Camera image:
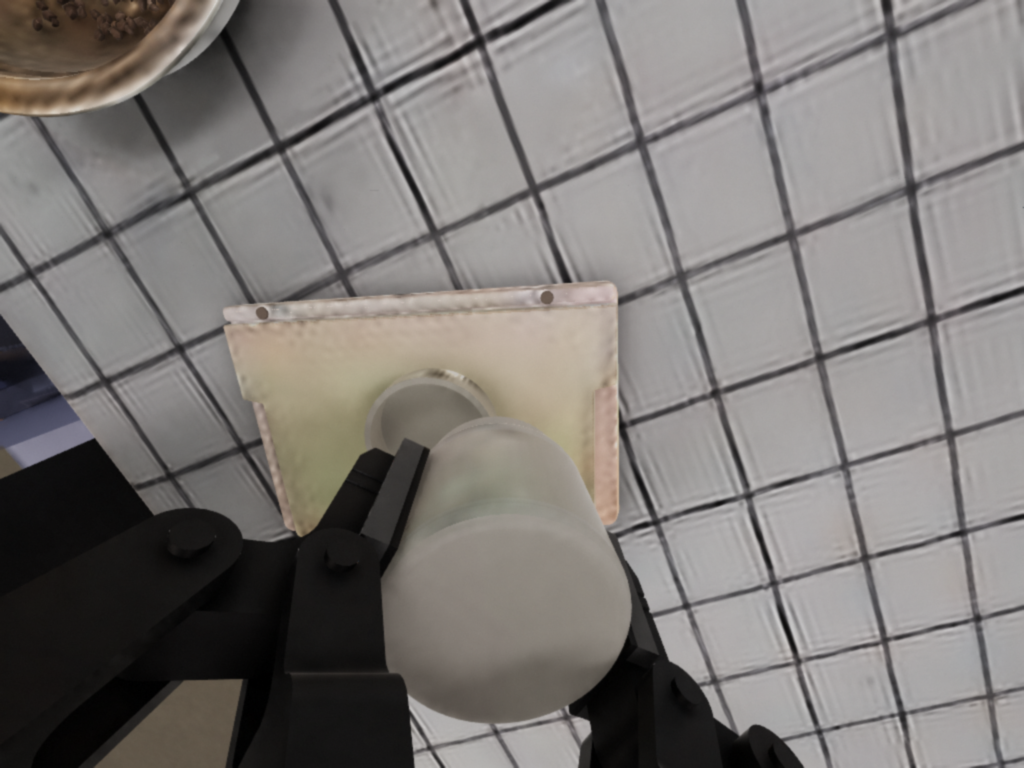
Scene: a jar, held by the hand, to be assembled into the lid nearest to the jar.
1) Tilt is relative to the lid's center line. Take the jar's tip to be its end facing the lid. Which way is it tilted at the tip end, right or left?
left

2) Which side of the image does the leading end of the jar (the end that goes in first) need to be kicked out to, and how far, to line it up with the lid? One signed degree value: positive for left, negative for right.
-6°

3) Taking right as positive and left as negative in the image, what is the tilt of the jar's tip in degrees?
-6°

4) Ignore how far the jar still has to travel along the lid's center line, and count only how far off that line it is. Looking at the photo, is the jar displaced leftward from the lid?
No

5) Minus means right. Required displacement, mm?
24.3 mm

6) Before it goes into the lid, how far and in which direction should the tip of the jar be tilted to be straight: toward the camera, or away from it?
4° toward the camera

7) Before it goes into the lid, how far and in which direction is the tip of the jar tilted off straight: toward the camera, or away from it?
4° away from the camera

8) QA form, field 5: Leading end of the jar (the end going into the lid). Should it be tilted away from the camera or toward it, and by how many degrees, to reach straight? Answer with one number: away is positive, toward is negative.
-4°
